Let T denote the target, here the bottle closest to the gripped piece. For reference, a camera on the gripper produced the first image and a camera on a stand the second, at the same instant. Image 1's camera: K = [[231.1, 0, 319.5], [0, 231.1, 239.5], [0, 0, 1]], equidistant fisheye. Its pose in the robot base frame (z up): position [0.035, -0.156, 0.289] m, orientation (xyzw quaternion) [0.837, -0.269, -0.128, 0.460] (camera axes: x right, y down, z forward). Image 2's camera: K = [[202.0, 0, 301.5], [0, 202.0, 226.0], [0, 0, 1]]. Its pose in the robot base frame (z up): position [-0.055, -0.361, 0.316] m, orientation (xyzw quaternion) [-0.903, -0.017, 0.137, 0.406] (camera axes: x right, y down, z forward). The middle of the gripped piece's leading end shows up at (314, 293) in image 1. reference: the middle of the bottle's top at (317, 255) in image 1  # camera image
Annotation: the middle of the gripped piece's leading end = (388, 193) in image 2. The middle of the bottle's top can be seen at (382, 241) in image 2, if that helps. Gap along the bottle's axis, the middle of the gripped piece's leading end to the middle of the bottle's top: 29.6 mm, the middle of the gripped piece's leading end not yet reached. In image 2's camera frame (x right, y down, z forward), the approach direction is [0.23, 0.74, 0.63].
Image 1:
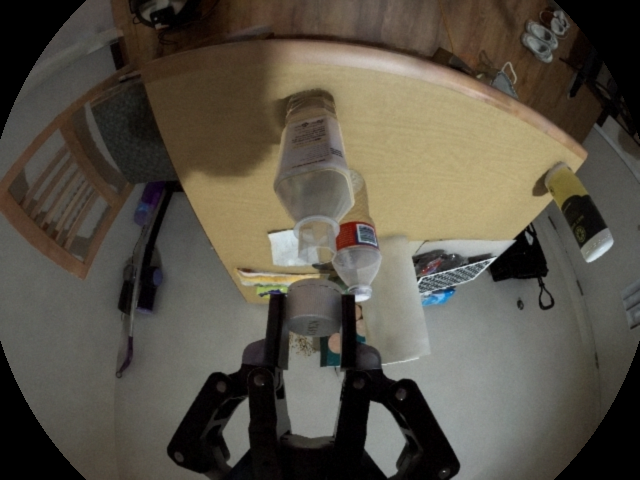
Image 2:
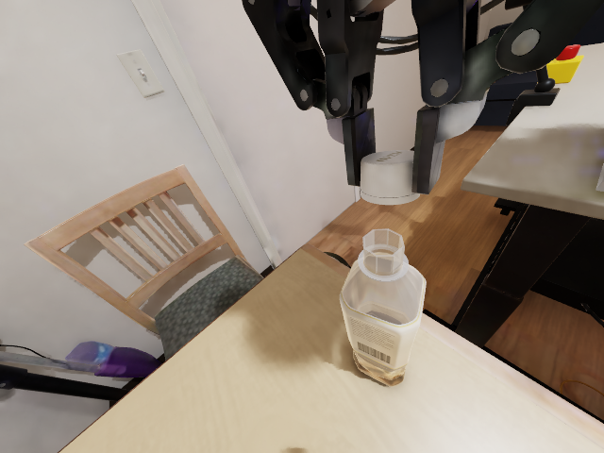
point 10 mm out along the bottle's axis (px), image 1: (317, 269)
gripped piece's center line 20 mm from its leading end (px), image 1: (313, 326)
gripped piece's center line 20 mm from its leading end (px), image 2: (390, 158)
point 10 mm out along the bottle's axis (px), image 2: (383, 230)
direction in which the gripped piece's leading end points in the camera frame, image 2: [0.17, 0.85, 0.50]
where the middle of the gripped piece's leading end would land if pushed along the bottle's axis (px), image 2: (387, 230)
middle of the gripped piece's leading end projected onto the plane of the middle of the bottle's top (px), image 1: (313, 247)
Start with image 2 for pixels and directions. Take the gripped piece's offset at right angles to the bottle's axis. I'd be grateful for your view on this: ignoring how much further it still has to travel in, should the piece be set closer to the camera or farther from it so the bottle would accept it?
closer
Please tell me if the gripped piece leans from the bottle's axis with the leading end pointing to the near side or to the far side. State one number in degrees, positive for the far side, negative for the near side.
-10.6
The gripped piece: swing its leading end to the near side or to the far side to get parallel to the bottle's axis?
far side
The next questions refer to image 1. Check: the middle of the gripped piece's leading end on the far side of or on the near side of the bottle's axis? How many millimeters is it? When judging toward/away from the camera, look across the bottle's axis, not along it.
near side, 10.3 mm
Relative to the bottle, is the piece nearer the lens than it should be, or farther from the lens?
Nearer
